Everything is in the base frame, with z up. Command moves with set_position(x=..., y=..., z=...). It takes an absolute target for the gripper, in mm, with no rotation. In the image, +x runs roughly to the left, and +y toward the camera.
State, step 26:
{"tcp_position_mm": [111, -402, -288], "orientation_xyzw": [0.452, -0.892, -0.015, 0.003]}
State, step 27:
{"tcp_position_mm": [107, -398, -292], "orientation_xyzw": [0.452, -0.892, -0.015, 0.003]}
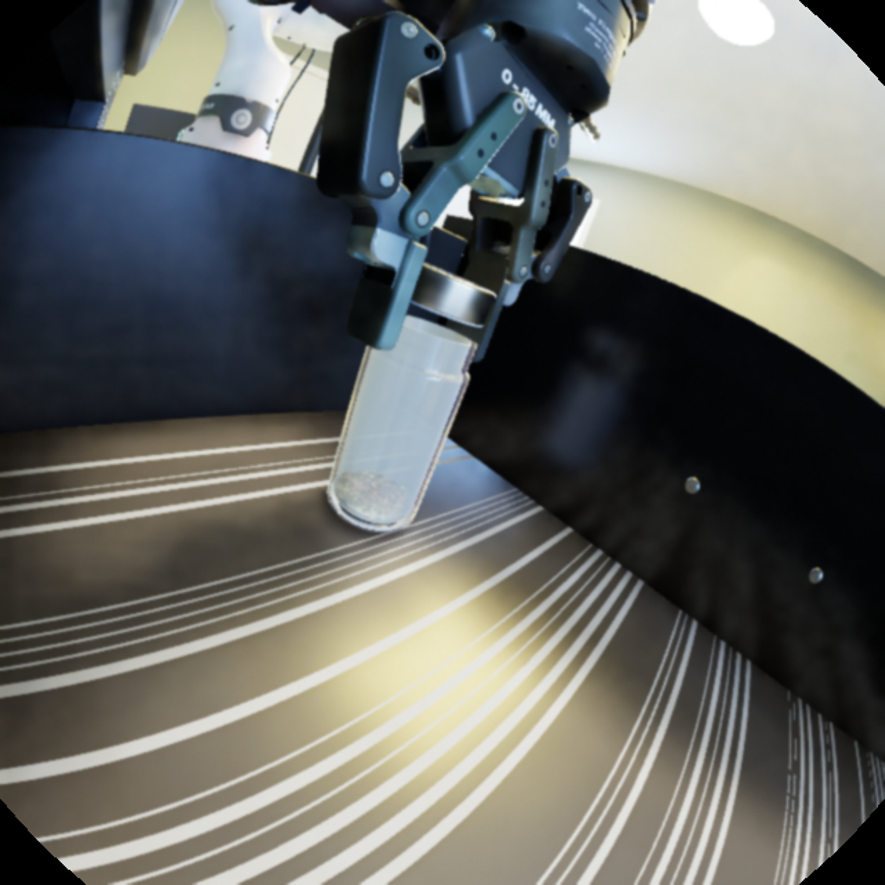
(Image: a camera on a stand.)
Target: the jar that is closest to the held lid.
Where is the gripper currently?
[107, -398, -292]
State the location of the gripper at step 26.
[111, -402, -288]
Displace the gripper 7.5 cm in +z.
set_position(x=107, y=-398, z=-217)
